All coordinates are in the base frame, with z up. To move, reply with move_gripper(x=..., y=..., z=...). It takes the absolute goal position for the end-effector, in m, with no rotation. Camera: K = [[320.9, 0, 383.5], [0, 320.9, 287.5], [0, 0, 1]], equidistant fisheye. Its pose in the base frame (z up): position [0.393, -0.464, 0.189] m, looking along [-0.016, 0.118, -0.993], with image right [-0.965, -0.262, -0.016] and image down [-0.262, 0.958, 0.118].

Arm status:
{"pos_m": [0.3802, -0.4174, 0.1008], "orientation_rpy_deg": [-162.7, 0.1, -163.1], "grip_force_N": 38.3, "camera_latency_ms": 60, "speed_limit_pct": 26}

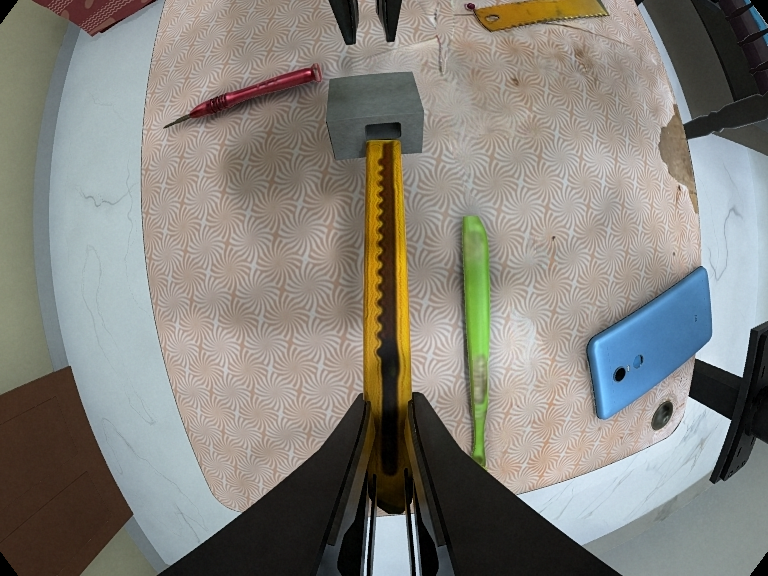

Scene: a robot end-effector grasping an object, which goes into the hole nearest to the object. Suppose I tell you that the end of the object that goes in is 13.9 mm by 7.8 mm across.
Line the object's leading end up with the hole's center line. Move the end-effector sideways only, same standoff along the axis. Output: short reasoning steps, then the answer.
Now at [0.3802, -0.4174, 0.1008]
Move by [0.0005, -0.0027, 0.0047]
x: 0.3802 + 0.0005 = 0.3807
y: -0.4174 - 0.0027 = -0.4201
z: 0.1008 + 0.0047 = 0.1055
Answer: move_gripper(x=0.3807, y=-0.4201, z=0.1055)
